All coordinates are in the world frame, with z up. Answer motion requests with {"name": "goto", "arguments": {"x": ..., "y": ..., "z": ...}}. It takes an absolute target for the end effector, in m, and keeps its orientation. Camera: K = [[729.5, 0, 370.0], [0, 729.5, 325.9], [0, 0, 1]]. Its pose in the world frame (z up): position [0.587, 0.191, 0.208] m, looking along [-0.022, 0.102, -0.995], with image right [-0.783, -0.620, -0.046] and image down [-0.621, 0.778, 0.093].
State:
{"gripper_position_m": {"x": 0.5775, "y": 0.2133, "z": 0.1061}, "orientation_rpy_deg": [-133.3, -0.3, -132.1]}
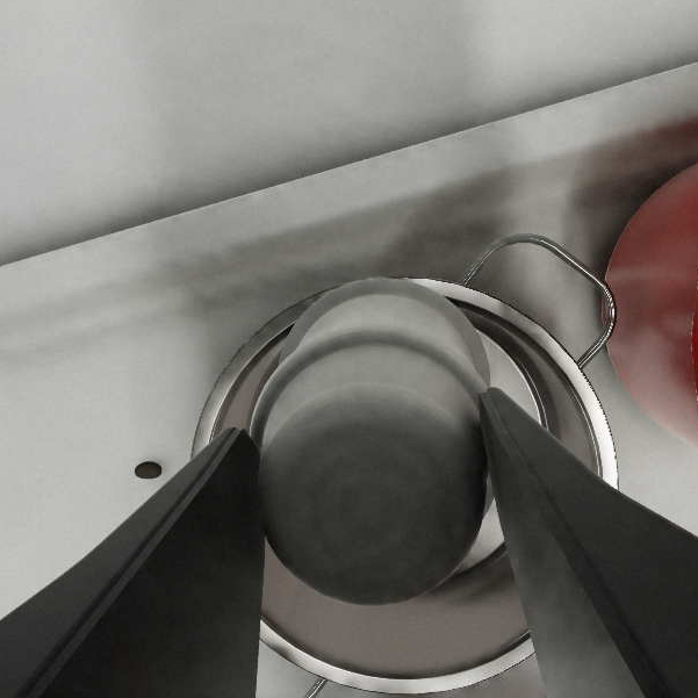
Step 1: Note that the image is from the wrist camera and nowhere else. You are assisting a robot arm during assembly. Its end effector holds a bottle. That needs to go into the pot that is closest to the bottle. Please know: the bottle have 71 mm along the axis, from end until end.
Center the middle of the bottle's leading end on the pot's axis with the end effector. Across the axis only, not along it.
{"name": "goto", "arguments": {"x": 0.5584, "y": 0.2311, "z": 0.1061}}
